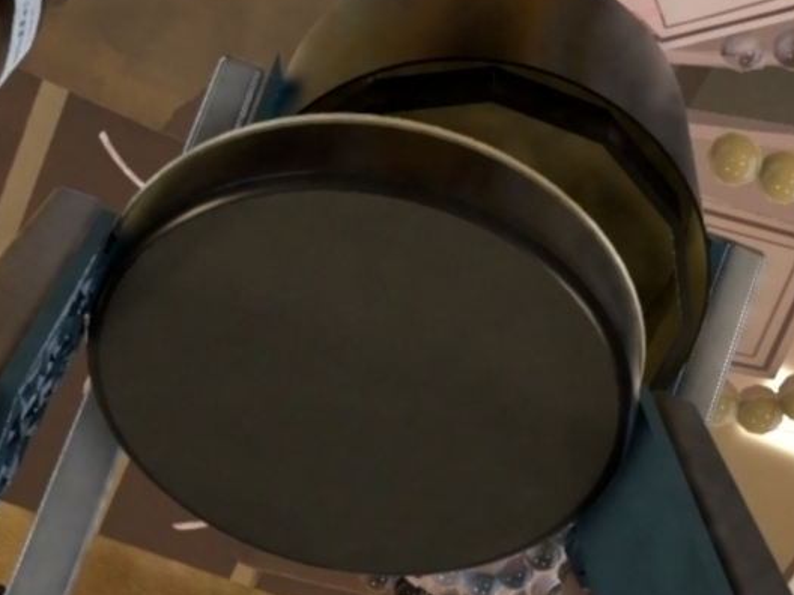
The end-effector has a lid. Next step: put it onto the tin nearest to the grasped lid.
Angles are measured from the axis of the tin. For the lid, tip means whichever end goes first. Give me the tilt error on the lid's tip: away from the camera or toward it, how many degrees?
Toward the camera, 9°
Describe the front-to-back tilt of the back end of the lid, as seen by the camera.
Leaning away from the camera
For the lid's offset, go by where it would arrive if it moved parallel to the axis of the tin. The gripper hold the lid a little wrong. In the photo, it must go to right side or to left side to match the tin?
Right side
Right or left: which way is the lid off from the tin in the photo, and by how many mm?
Left, 11.2 mm
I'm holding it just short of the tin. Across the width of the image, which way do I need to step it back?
To the right.
